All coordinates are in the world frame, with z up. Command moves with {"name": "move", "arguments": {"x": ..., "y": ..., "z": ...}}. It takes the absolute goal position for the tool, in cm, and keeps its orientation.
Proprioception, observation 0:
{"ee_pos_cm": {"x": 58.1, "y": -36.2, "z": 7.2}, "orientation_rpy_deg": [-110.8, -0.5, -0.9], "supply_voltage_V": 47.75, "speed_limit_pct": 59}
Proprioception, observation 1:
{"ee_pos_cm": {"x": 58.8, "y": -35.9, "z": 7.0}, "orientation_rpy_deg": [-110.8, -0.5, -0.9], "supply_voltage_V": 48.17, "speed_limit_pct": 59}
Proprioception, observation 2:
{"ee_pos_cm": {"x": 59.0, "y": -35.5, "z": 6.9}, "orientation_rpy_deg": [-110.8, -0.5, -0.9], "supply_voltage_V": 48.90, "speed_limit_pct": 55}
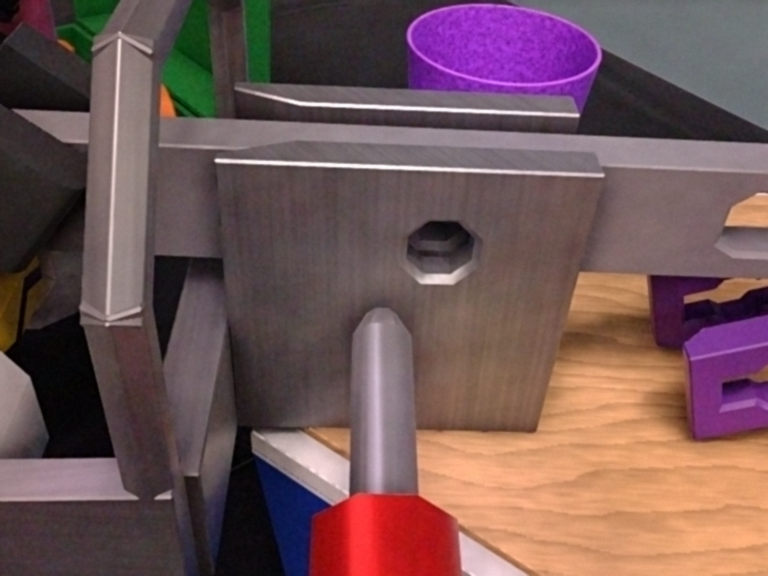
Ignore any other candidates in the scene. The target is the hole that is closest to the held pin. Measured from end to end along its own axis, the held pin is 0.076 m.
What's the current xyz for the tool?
{"x": 59.0, "y": -35.5, "z": 6.9}
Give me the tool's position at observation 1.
{"x": 58.8, "y": -35.9, "z": 7.0}
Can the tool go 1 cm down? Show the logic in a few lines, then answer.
Now at {"x": 59.0, "y": -35.5, "z": 6.9}
Move by {"x": 0.0, "y": 0.0, "z": -1.0}
x: 59.0 + 0.0 = 59.0
y: -35.5 + 0.0 = -35.5
z: 6.9 - 1.0 = 5.9
So: {"name": "move", "arguments": {"x": 59.0, "y": -35.5, "z": 5.9}}
